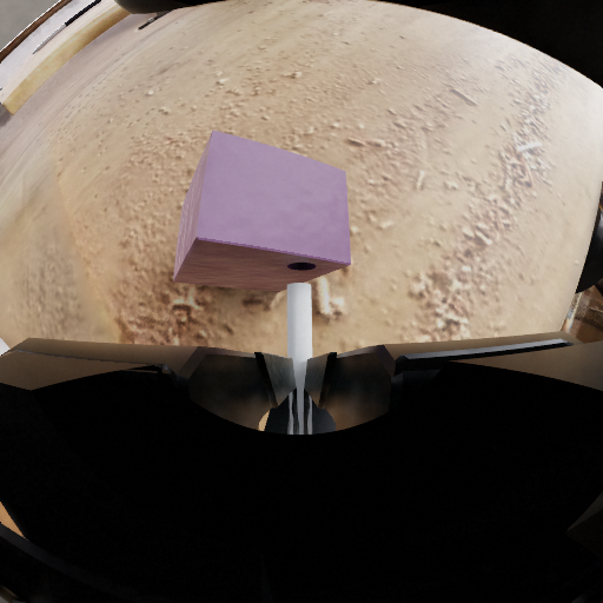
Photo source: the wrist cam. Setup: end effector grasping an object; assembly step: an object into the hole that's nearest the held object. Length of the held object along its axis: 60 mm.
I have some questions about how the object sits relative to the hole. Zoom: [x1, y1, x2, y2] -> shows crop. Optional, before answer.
[240, 240, 370, 370]
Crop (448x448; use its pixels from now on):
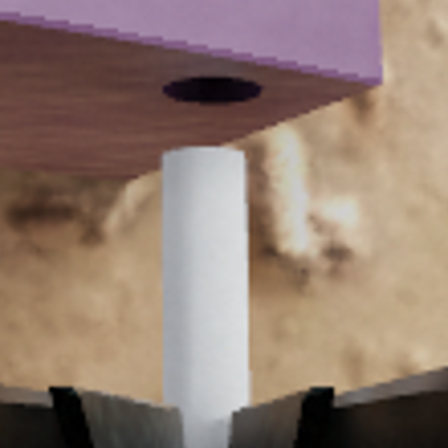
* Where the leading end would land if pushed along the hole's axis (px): [203, 99]
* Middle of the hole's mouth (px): [212, 90]
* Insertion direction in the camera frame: [0.00, -0.99, 0.16]
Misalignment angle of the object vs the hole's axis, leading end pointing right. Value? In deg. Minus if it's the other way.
-1
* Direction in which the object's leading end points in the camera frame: [-0.01, -0.98, 0.17]
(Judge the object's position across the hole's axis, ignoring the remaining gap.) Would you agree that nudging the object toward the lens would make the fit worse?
No
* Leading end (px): [203, 156]
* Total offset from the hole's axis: 3.2 mm
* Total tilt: 1°
